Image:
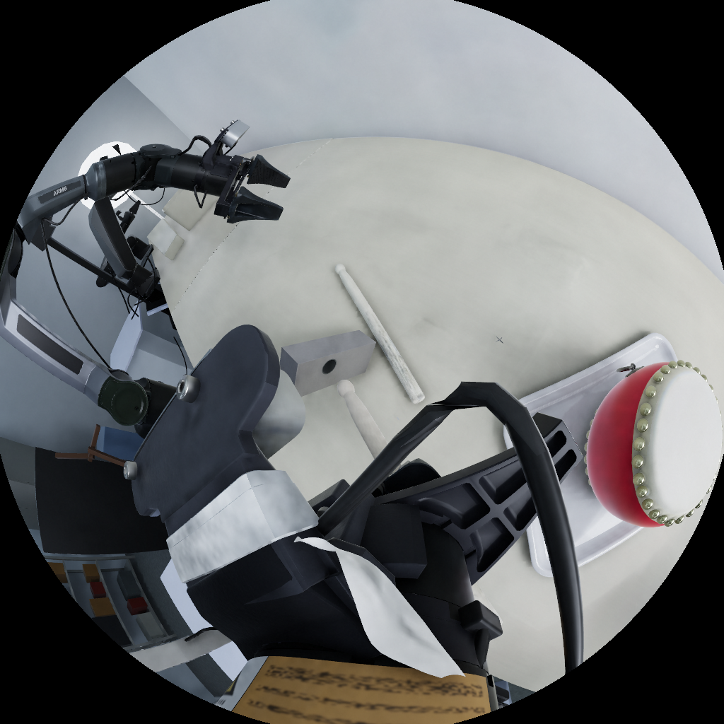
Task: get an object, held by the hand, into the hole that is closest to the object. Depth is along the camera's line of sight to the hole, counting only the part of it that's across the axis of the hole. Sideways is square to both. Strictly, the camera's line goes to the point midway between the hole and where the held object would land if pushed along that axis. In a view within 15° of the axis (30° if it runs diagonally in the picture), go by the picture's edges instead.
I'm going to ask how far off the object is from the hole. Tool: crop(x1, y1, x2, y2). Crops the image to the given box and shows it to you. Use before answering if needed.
crop(300, 320, 400, 420)
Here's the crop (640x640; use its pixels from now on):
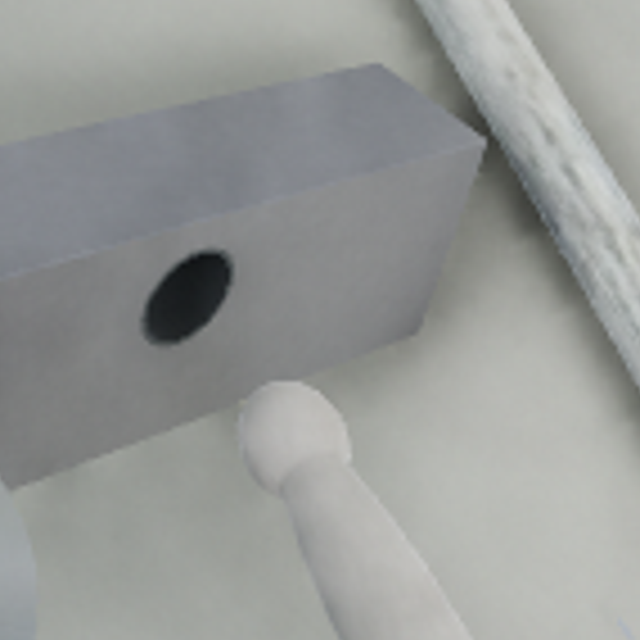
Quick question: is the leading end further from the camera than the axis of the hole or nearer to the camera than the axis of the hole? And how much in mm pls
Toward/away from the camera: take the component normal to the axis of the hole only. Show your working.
Leading end at (267, 395), hole at (188, 297)
Gap along the axis ≈ 18.9 mm
Pushed straight in, it lands at (184, 319)
Its miss has a component of 11.4 px further from the camera
Scale that way ≈ 3.74 px/mm
Offset = 11.4 / 3.74 = 3.0 mm
So: further, 3.0 mm
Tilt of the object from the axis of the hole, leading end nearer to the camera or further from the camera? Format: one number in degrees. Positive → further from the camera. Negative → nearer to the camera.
+14
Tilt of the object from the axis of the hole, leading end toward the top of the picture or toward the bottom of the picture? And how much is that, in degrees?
up, 14 deg
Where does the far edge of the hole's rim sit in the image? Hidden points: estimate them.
(209, 317)
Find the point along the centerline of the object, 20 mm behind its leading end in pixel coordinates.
(322, 494)
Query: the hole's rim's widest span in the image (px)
107 px
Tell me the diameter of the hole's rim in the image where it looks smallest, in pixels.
59 px
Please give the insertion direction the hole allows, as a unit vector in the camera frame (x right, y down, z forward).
[-0.69, -0.55, 0.48]
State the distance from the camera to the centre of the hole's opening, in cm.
24.0 cm
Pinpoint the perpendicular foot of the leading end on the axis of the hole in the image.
(272, 373)
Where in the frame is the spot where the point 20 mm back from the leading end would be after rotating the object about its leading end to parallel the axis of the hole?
(363, 481)
